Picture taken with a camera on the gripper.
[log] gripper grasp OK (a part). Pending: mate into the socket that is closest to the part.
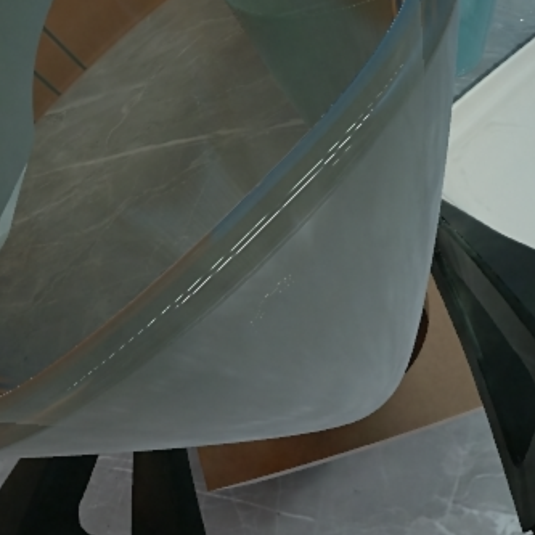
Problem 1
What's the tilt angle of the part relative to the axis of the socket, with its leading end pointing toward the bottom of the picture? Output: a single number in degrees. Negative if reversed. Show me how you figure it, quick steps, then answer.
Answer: Leading end at x=328, y=344
50 mm back along its center line: x=286, y=299
If it were straight, that would be at x=285, y=304
The difference has a component of 4.4 px toward the top of the picture
At about 3.64 px/mm, that's 4.4 / 3.64 = 1.2 mm
Its upper end leans asin(1.2 / 50) = 1° that way, so its leading end points toward the bottom of the picture
Answer: 1
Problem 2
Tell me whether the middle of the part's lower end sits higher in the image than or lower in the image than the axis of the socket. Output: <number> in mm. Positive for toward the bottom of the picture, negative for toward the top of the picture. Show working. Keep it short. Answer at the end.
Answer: Leading end at x=328, y=344, socket at x=336, y=312
Gap along the axis ≈ 2.4 mm
Pushed straight in, it lands at x=329, y=346
Its miss has a component of 33.6 px toward the bottom of the picture
Scale that way ≈ 2.61 px/mm
Offset = 33.6 / 2.61 = 12.9 mm
Answer: 12.9
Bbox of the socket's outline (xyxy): [249, 228, 428, 404]
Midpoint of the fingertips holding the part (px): x=266, y=271
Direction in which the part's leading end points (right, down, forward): [0.27, 0.19, 0.94]
